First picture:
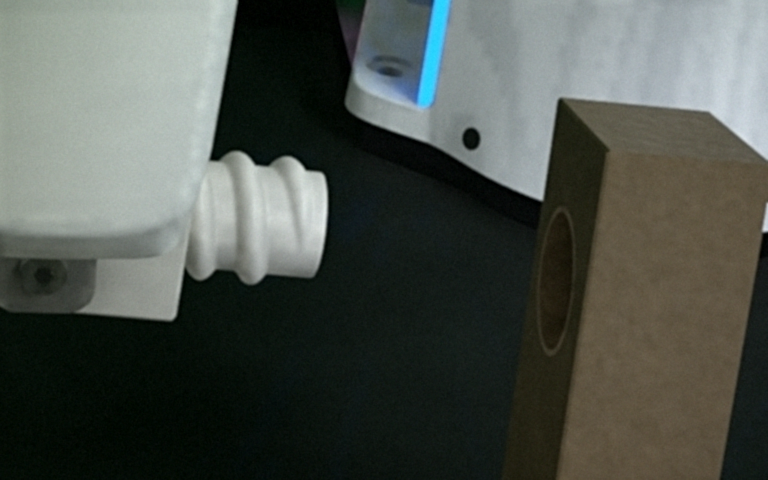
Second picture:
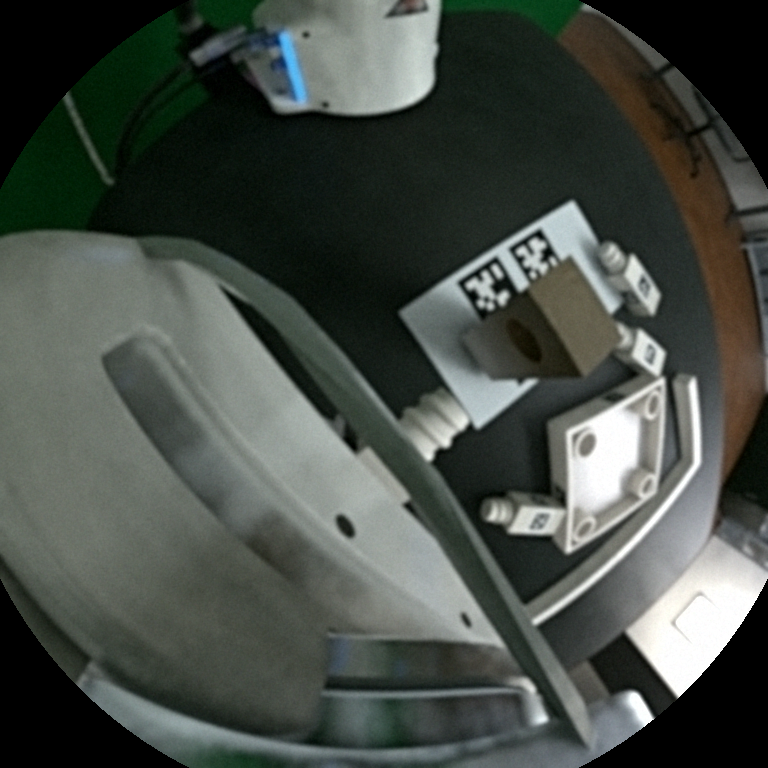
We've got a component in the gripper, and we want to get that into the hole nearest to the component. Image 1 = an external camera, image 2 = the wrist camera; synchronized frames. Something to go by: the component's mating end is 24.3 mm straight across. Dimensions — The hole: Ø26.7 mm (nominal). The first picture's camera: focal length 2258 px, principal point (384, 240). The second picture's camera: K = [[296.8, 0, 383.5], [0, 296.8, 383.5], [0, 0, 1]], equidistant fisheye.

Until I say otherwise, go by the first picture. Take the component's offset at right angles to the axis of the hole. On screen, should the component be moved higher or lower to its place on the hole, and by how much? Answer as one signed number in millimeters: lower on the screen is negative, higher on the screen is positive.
-7 mm

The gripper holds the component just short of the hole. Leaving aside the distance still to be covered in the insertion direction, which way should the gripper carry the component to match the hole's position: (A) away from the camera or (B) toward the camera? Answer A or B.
A

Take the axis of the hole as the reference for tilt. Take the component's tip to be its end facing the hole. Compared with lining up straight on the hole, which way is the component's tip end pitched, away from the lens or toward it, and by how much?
Away from the lens, 3°
